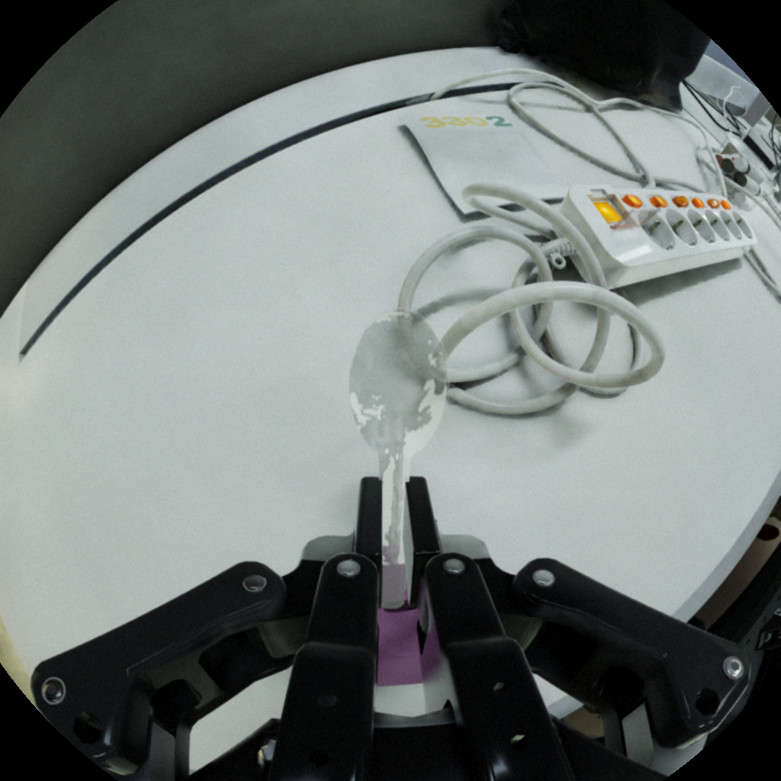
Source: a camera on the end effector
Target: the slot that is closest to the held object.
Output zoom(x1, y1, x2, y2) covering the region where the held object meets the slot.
zoom(330, 550, 440, 660)
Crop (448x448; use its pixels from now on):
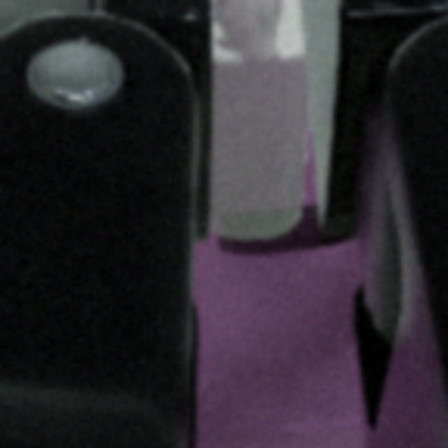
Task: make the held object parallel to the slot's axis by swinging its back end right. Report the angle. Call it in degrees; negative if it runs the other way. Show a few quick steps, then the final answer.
Leading end at (239, 232)
30 mm back along its center line: (248, 53)
If it were straight, that would be at (172, 56)
The difference has a component of 72.8 px right
At about 10.89 px/mm, that's 72.8 / 10.89 = 6.7 mm
Its back end leans asin(6.7 / 30) = 13° that way, so its leading end points left
So: -13
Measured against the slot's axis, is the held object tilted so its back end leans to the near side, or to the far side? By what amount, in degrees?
Near side, 4°
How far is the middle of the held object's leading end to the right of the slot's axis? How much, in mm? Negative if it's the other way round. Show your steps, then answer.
Leading end at (239, 232), slot at (290, 229)
Gap along the axis ≈ 0.5 mm
Pushed straight in, it lands at (240, 235)
Its miss has a component of 48.7 px left
Scale that way ≈ 9.46 px/mm
Offset = 48.7 / 9.46 = 5.1 mm
So: -5.1
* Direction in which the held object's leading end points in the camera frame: [-0.03, 0.95, 0.30]
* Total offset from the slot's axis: 5.3 mm
